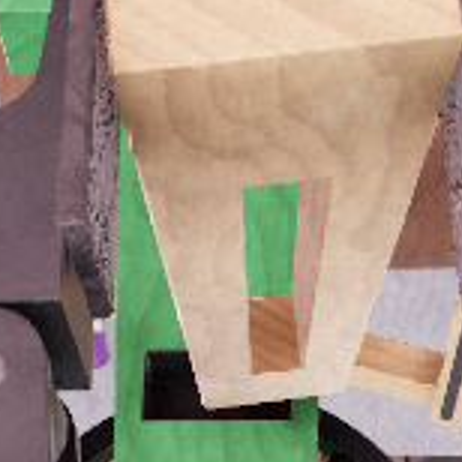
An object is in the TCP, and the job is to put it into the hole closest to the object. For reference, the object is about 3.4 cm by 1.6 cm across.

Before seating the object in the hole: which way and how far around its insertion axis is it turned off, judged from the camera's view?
counterclockwise 7°
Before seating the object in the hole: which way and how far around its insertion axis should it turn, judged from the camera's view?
clockwise 7°
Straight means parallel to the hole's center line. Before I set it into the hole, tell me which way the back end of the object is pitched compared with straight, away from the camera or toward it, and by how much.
Toward the camera by 14°
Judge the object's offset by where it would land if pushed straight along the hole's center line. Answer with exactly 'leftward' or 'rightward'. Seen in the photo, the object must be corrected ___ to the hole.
leftward
